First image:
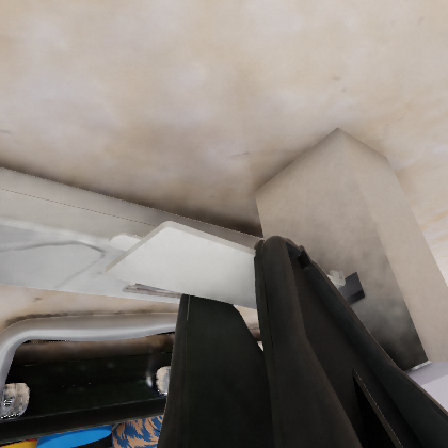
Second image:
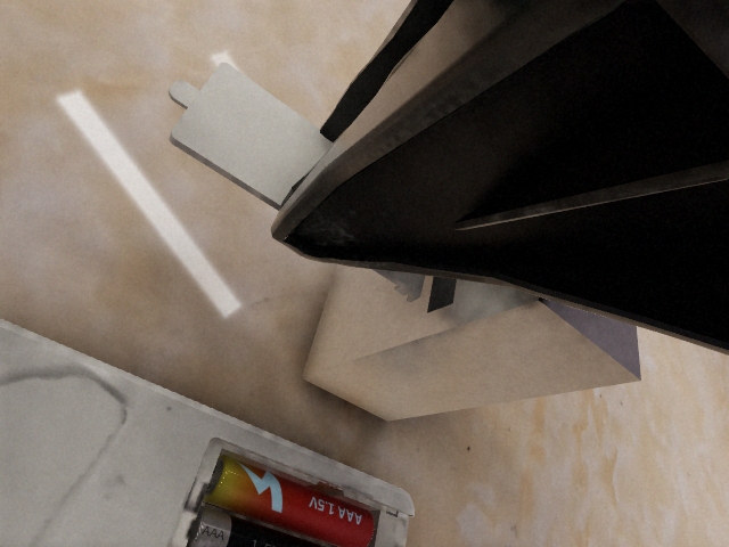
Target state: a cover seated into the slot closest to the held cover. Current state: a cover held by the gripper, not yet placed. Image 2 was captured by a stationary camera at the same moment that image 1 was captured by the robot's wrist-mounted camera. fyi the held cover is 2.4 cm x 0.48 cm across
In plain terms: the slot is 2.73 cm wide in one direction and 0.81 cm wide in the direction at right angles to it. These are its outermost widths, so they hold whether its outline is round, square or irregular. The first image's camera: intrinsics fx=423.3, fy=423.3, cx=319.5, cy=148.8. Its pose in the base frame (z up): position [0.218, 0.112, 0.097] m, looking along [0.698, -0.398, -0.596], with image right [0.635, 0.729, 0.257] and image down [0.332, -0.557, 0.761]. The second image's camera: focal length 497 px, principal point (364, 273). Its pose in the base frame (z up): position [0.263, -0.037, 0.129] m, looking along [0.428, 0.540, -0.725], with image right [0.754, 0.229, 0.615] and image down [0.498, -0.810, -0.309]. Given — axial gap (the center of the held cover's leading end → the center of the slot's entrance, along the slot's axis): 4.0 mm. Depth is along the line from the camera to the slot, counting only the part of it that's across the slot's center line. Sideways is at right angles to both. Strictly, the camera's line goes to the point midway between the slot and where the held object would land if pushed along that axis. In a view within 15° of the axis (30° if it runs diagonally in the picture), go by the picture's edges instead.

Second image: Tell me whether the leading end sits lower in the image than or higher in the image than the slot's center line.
lower

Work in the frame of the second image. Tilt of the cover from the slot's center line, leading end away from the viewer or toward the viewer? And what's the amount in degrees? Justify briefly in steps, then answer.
If it were straight, the cover would be seen about 60° from end-on
It's seen about 64° from end-on
Its back end leans 64 - 60 = 4° away from the viewer, so its leading end points toward the viewer
=> 4° toward

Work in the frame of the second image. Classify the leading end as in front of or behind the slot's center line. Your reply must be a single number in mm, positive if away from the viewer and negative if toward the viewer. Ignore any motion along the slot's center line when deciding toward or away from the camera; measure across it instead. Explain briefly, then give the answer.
The second image: leading end at (427, 258), slot at (447, 260)
The first image: leading end at (315, 294), slot at (327, 303)
Let g be the gap along the axis, d the offset away from the second image's camera, and s the offset downward in the second image
s ≈ 2.5 mm
In the second image it looks 4.1 mm out along the axis: 0.85 g + 0.53 d - 0.01 s = 4.1
In the first image it looks -2.0 mm across the axis (down is positive): -0.96 d - 0.27 s = -2.0
Solving: g = 4.0 mm, d = 1.4 mm
=> +1.4

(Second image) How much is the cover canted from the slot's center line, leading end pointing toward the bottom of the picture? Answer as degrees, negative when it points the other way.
-2

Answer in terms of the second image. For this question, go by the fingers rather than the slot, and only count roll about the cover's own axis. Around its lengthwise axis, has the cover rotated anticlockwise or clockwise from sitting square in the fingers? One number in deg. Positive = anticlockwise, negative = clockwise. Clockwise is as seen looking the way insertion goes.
-1

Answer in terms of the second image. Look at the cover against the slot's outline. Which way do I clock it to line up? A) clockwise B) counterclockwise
B

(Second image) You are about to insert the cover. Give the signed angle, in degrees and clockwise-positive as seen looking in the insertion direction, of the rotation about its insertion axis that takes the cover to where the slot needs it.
-2°
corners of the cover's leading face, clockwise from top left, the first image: (286, 302), (343, 271), (346, 286), (288, 316)
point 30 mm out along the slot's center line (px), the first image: (256, 294)
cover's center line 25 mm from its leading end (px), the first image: (255, 277)
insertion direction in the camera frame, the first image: [0.63, 0.33, 0.70]
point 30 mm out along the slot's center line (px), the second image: (351, 189)
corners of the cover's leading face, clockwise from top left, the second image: (430, 224), (442, 217), (423, 296), (410, 303)
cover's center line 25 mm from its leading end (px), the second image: (342, 201)
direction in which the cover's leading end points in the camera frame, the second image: [0.80, 0.49, 0.35]
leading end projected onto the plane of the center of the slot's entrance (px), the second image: (438, 266)
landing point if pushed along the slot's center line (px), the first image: (323, 295)

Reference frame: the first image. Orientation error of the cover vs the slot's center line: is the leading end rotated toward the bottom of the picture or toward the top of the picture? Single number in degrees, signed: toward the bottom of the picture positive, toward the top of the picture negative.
+5

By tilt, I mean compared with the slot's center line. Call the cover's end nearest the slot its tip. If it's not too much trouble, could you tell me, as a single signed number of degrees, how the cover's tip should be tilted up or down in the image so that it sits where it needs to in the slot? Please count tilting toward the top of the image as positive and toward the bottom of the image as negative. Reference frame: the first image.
+5°
